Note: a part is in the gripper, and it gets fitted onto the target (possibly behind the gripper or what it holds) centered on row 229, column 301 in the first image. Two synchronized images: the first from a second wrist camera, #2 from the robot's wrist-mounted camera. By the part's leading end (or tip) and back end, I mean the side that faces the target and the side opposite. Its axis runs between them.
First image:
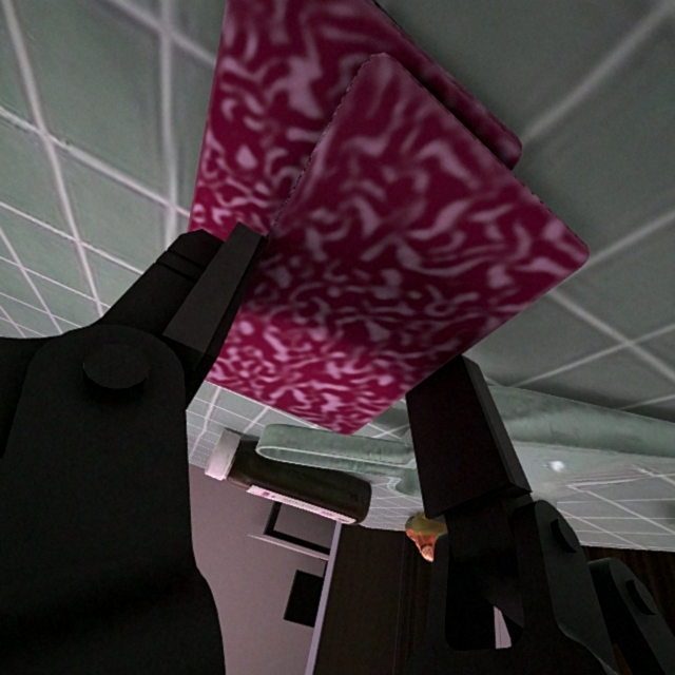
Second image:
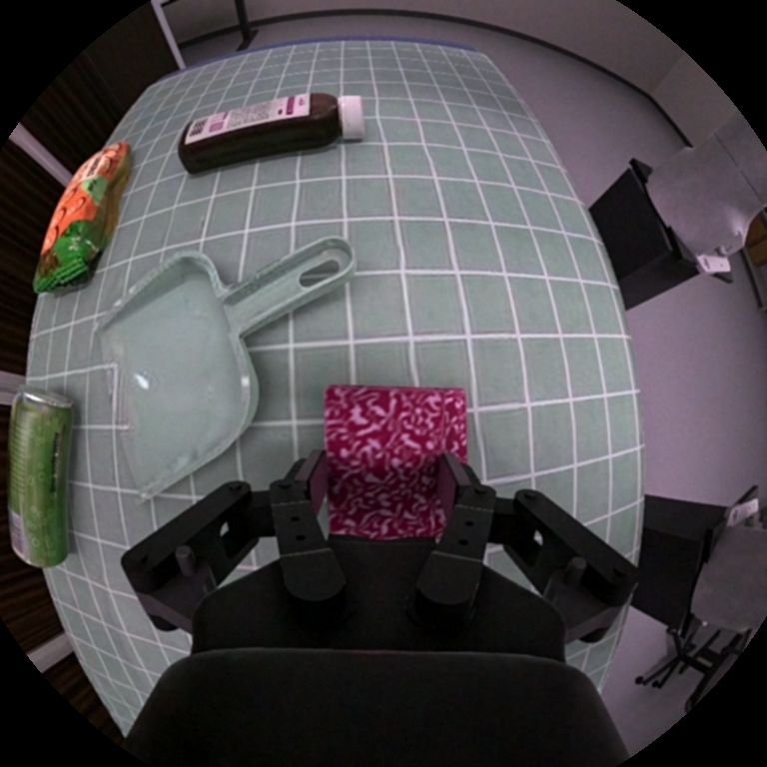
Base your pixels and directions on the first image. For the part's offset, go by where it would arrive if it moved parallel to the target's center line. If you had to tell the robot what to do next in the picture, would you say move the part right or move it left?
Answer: I'd say move it left.
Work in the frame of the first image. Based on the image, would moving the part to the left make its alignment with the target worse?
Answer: No
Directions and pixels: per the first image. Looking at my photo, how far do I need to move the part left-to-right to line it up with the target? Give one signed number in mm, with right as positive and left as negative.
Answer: -22 mm
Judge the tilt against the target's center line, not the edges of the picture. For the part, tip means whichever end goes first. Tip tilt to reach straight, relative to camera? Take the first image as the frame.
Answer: 15° toward the camera.
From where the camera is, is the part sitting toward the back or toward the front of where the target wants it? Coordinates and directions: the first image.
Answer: back
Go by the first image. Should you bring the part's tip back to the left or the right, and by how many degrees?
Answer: The right, 8°
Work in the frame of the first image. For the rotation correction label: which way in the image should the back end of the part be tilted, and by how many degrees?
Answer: Left, 8°
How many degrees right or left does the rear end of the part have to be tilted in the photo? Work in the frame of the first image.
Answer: 8° left.
